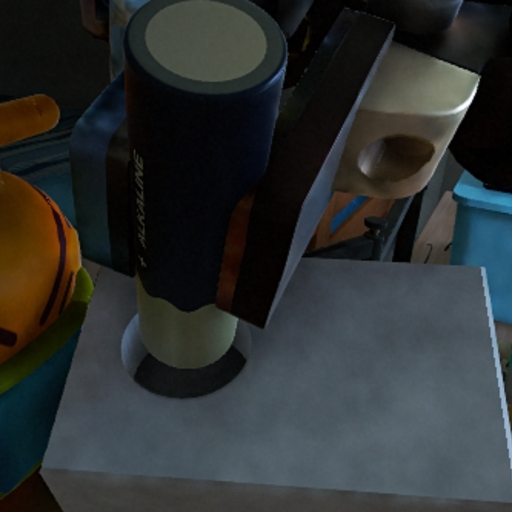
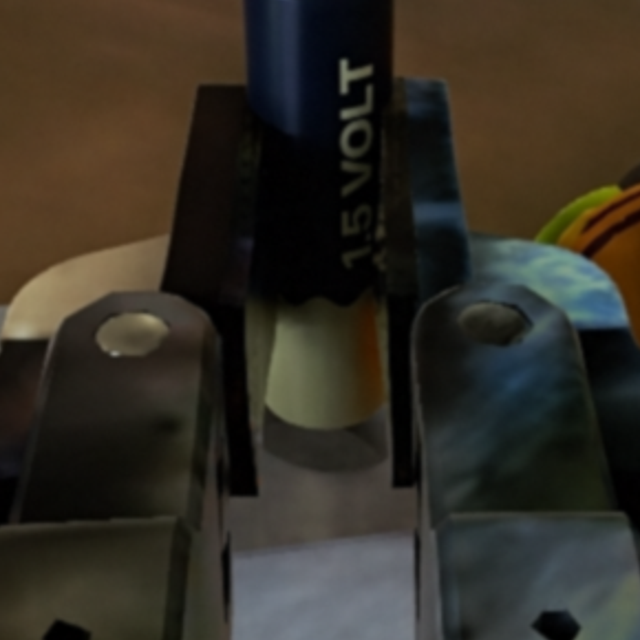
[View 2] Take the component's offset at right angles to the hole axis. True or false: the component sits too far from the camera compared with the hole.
False
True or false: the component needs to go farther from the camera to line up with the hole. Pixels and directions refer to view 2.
True
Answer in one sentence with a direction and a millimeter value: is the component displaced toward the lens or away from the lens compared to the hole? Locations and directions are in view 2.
It is displaced 1 mm toward the lens.
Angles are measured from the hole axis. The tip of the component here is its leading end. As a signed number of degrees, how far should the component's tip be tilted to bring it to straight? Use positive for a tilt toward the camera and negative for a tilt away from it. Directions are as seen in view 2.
-3°
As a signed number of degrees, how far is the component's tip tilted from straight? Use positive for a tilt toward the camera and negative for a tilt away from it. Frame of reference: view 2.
+3°
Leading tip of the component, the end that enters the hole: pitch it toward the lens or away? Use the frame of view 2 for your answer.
Away
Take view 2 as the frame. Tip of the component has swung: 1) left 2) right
2
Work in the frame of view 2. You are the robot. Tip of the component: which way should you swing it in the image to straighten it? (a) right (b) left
b
